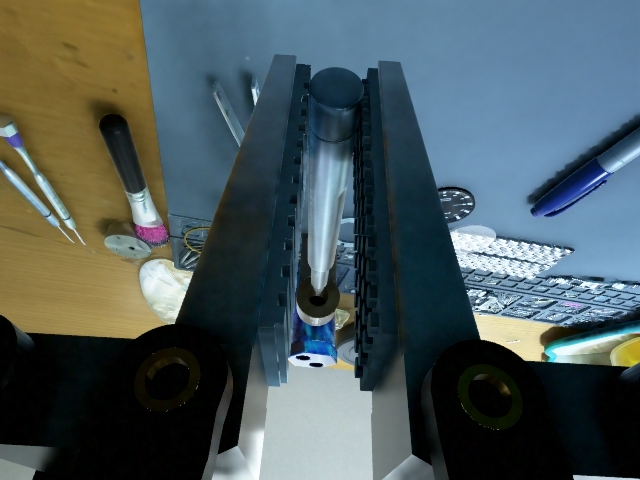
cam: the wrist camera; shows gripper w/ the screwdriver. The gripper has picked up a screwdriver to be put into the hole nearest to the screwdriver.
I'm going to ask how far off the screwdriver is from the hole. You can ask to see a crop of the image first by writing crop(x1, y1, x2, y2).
crop(260, 230, 360, 330)
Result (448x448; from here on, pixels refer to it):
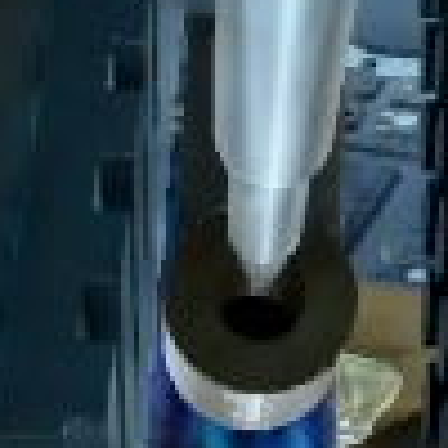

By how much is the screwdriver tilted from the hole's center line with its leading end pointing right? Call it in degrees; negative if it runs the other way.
1

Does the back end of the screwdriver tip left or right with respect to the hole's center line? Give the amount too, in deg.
Left, 1°

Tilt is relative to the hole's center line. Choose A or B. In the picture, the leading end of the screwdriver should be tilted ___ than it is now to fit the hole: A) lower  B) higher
B

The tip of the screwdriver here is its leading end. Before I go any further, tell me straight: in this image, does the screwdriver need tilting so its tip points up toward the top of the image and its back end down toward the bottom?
Yes

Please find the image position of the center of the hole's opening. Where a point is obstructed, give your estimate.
[261, 295]

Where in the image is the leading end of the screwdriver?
[260, 279]

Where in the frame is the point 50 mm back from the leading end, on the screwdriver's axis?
[274, 118]

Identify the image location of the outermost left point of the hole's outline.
[215, 295]

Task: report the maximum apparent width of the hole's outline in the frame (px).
91 px

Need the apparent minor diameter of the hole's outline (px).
89 px

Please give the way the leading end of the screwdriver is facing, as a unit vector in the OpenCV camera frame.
[-0.03, 0.40, 0.91]

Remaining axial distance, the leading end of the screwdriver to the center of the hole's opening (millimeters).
Unclear when looking along the axis: probably 0 to 5 mm. A side view would help.

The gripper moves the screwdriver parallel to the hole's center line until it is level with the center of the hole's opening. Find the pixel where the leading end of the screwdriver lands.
[259, 282]

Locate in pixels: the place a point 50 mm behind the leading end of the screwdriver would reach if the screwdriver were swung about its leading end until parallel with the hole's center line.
[282, 158]

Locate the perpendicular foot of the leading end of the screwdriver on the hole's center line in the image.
[261, 292]
